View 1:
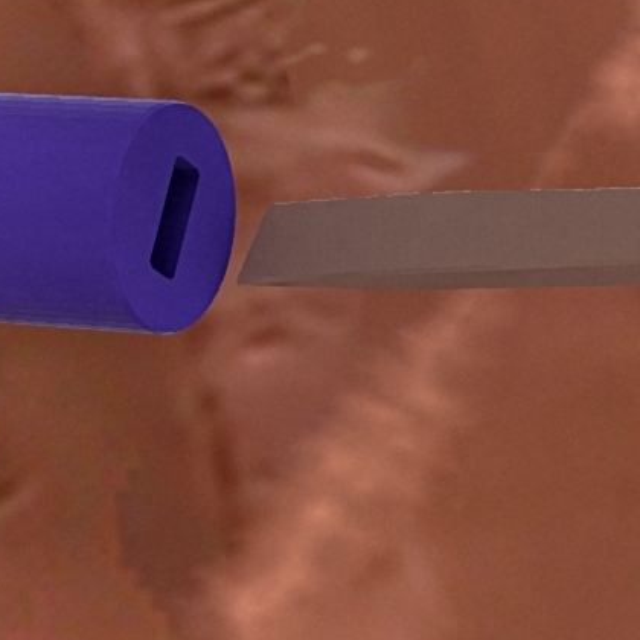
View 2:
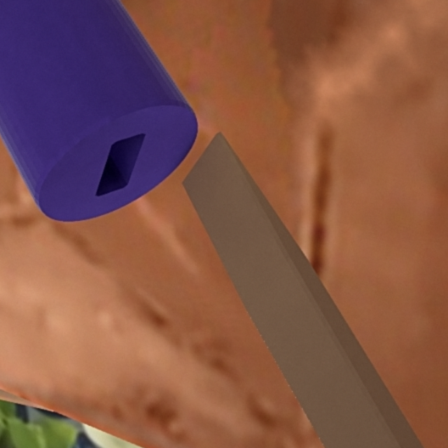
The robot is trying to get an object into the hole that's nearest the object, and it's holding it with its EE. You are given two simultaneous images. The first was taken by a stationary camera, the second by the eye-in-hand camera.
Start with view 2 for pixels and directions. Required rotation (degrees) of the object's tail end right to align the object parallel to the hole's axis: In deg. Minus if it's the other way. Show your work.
Leading end at x=201, y=158
20 mm back along its center line: x=304, y=331
If it were straight, that would be at x=314, y=332
The difference has a component of 8.9 px left
At about 11.23 px/mm, that's 8.9 / 11.23 = 0.8 mm
Its tail end leans asin(0.8 / 20) = 2° that way, so its leading end points right
Answer: 2
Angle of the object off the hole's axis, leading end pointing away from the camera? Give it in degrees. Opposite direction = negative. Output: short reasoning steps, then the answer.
If it were straight, the object would be seen about 66° from end-on
It's seen about 61° from end-on
Its tail end leans 66 - 61 = 5° toward the camera, so its leading end points away from the camera
Answer: 5
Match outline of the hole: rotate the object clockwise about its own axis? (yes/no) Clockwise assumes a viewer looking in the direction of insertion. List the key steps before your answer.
Across its leading end, its midline runs from x=183, y=184 to x=220, y=131
Matched to the hole, that would run from x=192, y=183 to x=210, y=133
So it's rolled about 17° clockwise
Answer: no
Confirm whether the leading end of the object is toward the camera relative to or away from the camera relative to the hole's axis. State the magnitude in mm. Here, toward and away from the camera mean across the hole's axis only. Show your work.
View 2: leading end at x=201, y=158, hole at x=119, y=165
View 1: leading end at x=254, y=244, hole at x=174, y=217
Let g be the gap along the axis, d the offset away from view 2's camera, and s the offset to the right in view 2
s ≈ 7.2 mm
In view 2 it looks 3.6 mm out along the axis: 0.9 g + 0.44 d - 0.02 s = 3.6
In view 1 it looks 1.7 mm across the axis (down is positive): 0.98 d - 0.17 s = 1.7
Solving: g = 2.7 mm, d = 3.0 mm
Answer: away, 3.0 mm
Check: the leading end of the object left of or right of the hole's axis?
right
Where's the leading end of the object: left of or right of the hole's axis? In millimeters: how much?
right, 7.2 mm
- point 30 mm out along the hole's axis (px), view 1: x=519, y=238
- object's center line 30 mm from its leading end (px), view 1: x=588, y=237
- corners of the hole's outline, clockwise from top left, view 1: x=177, y=153, x=200, y=171, x=172, y=282, x=148, y=264
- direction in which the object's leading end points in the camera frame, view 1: [-0.76, 0.03, 0.65]
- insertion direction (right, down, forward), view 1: [-0.79, -0.04, 0.61]
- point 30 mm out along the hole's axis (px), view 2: x=286, y=445
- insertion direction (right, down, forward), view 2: [-0.45, -0.69, 0.57]
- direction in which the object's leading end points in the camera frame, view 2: [-0.39, -0.67, 0.63]
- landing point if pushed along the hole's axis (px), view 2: x=188, y=138
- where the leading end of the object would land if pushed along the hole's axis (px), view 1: x=225, y=242
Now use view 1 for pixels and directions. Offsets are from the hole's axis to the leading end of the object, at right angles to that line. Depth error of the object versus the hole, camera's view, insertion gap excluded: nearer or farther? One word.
farther
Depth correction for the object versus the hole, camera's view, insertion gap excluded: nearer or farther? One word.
nearer
